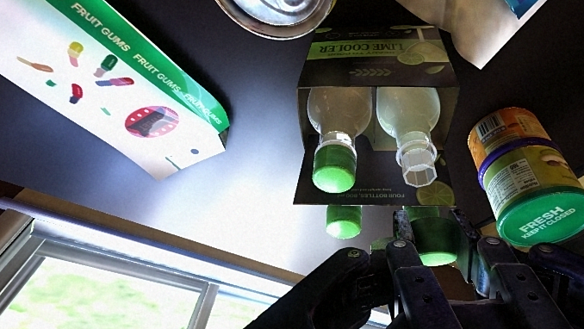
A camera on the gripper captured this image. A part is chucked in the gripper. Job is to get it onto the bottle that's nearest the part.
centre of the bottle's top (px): [420, 175]
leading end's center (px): [429, 226]
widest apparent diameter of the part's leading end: 49 px
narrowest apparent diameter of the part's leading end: 18 px
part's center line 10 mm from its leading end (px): [431, 245]
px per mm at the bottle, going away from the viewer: 1.1
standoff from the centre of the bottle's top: 34.5 mm
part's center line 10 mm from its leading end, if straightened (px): [432, 243]
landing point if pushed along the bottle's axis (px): [420, 178]
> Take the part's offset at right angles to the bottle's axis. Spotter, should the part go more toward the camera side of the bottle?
Yes
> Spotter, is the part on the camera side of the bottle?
No
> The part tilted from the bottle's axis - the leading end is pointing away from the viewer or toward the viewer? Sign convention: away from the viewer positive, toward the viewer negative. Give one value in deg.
-12
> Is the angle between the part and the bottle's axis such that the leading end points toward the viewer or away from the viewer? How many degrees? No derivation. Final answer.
12° toward
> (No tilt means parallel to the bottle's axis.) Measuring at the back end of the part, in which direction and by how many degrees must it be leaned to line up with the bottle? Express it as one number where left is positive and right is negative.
-3°
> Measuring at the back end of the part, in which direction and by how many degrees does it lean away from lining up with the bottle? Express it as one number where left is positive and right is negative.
+3°
